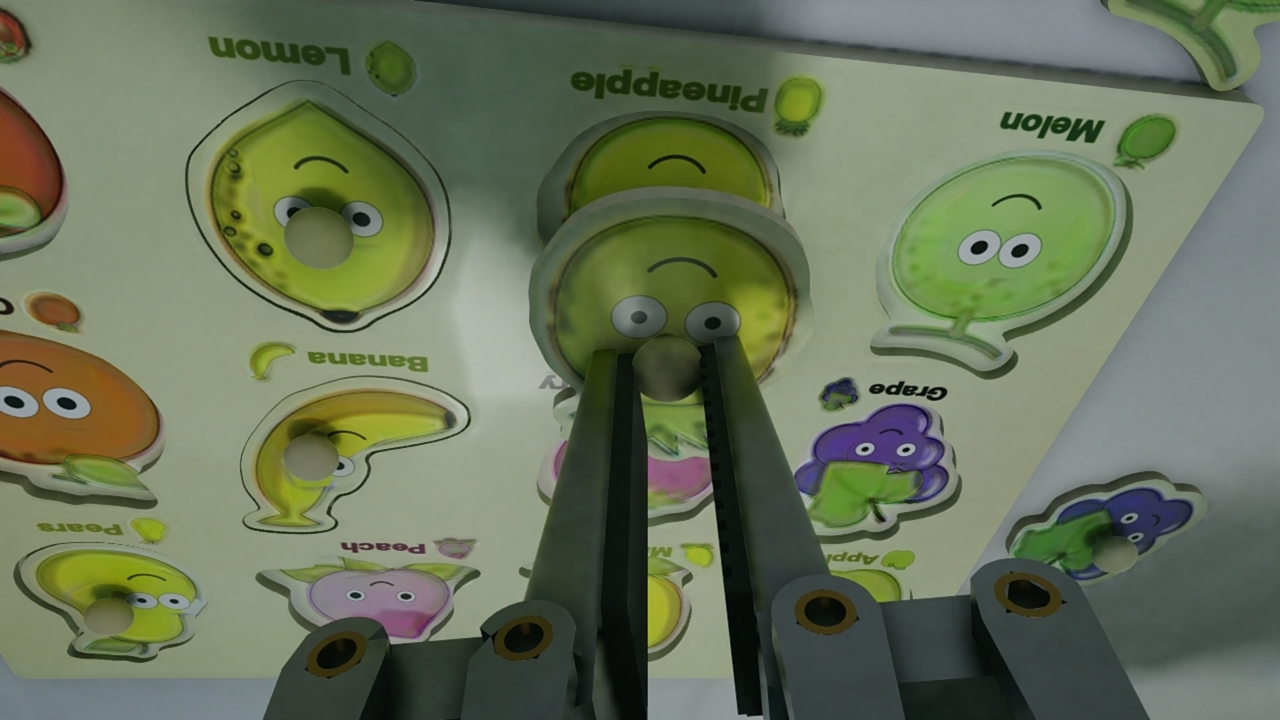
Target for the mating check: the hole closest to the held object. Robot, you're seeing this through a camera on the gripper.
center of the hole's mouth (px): (657, 254)
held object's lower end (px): (668, 336)
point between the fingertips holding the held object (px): (672, 402)
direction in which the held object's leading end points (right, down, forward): [-0.01, -0.68, 0.73]
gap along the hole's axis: 29.8 mm
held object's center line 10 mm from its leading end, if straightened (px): (673, 373)
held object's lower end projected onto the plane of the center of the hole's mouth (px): (657, 245)
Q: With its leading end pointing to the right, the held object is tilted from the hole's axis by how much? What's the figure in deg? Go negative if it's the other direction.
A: 2.5
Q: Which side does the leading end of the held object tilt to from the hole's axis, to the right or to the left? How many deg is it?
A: right, 2.5°
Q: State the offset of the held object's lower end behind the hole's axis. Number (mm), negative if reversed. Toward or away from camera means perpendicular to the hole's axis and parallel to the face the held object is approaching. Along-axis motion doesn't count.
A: -2.3
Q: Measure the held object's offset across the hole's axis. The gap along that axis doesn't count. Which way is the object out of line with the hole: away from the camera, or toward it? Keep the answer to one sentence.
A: It is out of line toward the camera.
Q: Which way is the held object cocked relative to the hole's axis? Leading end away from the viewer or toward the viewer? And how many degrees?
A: toward, 1.0°
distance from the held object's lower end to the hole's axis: 2.3 mm
